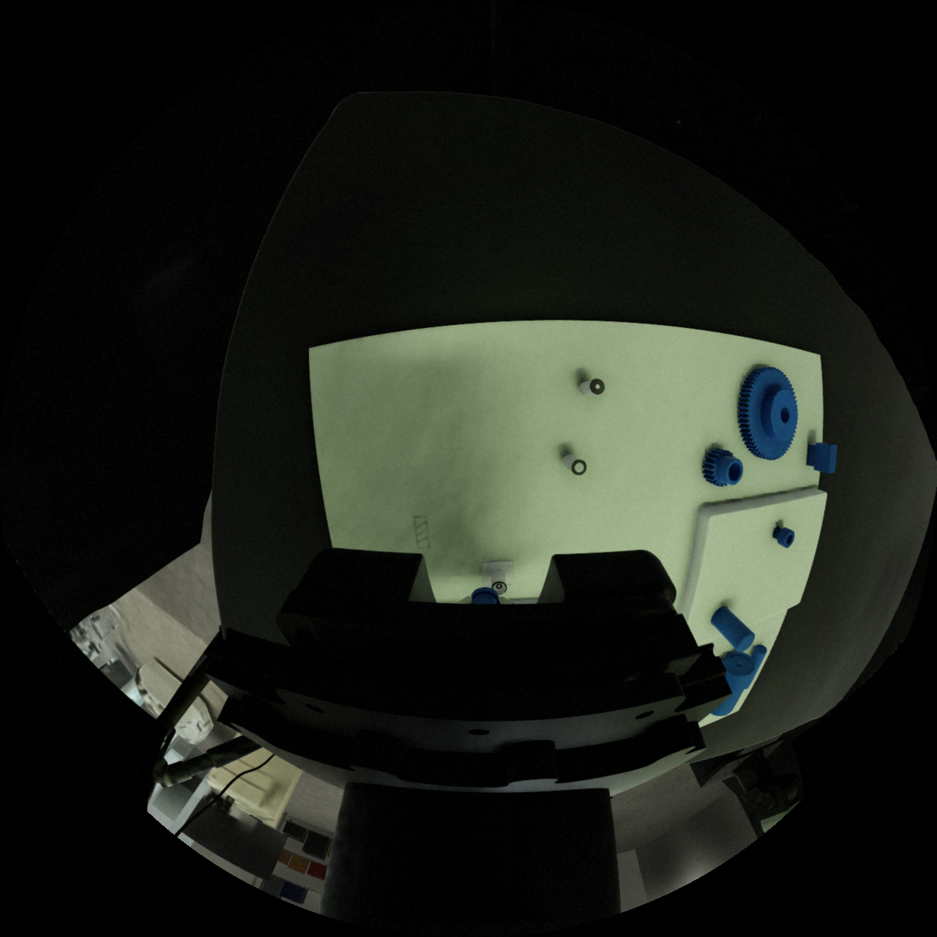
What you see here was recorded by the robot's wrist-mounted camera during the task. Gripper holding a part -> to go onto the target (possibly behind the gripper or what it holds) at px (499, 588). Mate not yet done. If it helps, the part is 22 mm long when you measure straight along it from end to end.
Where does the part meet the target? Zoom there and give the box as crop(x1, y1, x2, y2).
crop(440, 570, 540, 670)
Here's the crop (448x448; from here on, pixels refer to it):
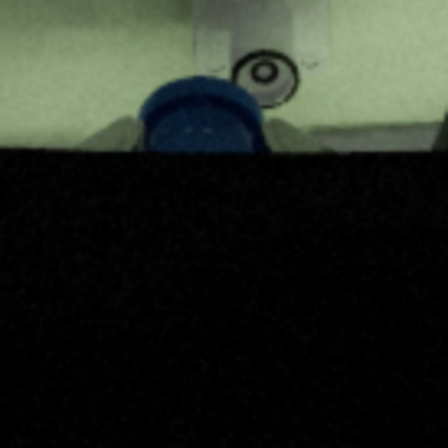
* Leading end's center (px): [200, 122]
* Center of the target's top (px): [264, 81]
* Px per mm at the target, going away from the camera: 7.0
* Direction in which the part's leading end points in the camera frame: [0.05, -0.30, 0.95]
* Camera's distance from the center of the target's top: 17.8 cm
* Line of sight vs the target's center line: 32 deg
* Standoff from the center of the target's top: 8.8 mm
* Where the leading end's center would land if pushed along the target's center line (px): [201, 83]
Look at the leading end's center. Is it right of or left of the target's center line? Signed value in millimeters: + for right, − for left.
-7.7
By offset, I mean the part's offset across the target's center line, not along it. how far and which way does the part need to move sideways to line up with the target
7.7 mm right
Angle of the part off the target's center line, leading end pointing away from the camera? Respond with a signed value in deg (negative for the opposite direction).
-7
